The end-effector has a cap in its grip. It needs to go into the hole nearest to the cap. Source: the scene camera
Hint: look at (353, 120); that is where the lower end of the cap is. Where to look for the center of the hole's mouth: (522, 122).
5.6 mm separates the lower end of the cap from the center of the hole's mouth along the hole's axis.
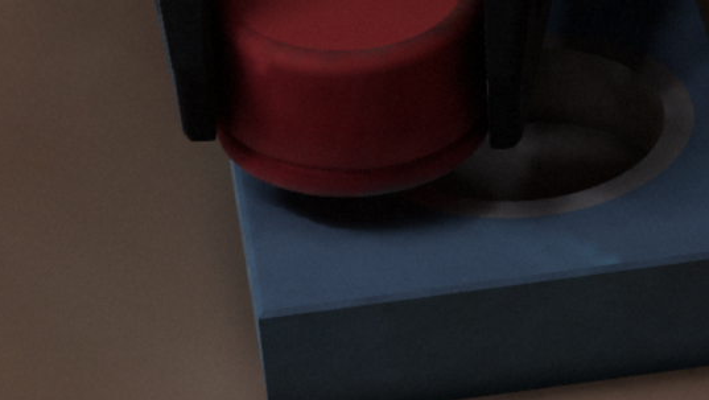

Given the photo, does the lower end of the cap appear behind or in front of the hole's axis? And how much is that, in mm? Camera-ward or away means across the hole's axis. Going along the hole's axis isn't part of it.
in front, 5.1 mm

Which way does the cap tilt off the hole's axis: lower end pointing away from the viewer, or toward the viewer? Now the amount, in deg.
away, 1.3 deg

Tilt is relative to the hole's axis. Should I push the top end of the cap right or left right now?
Left

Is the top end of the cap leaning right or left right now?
Right
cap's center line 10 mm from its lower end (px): (349, 47)
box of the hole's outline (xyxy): [380, 48, 664, 201]
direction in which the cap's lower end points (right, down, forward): [0.03, 0.80, 0.60]
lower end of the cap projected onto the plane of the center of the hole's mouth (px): (358, 160)
